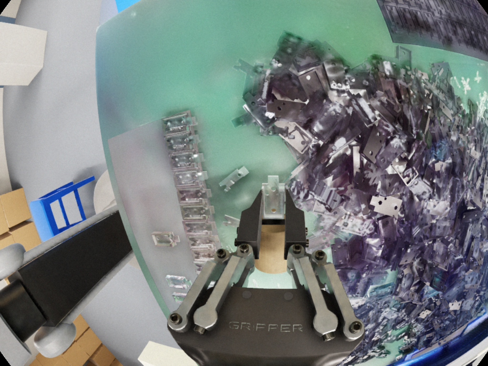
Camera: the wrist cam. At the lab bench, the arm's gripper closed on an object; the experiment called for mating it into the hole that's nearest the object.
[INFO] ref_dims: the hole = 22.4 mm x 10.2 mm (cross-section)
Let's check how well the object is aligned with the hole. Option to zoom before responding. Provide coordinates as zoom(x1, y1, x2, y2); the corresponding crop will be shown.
zoom(220, 140, 320, 240)
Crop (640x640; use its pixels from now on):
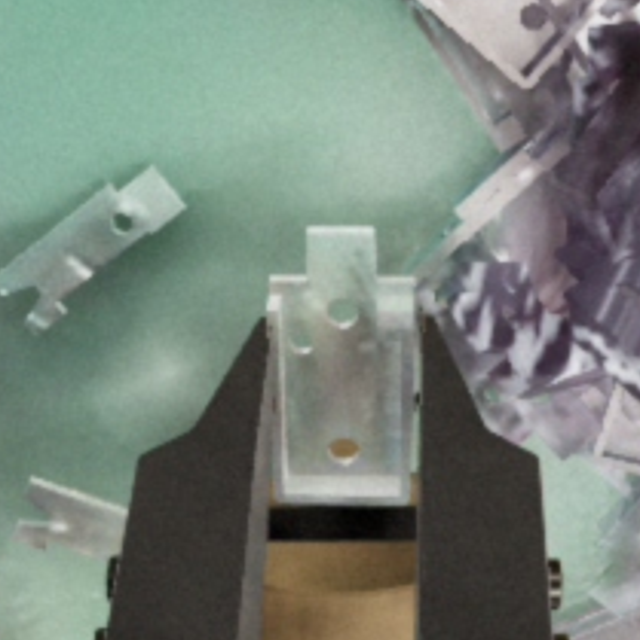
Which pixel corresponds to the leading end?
[342, 491]
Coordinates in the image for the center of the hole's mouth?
[345, 523]
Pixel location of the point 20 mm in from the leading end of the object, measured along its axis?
[342, 363]
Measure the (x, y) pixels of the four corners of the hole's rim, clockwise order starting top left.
[268, 508], [426, 506], [427, 538], [260, 539]
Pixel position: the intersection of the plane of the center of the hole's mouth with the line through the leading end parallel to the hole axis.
[343, 521]
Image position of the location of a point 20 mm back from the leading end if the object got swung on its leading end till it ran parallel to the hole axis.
[338, 353]
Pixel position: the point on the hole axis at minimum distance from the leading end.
[344, 493]
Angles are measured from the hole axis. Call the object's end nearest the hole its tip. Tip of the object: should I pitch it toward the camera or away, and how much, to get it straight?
Toward, 10°
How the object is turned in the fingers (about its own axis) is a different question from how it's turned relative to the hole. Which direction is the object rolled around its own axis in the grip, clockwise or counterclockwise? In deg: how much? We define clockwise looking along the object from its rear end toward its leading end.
Clockwise, 2°
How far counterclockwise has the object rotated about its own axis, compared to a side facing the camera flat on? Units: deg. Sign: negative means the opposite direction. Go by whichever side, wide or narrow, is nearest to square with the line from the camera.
-3
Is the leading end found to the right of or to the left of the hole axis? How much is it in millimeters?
Left, 0.2 mm
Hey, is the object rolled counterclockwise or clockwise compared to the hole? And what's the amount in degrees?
0°
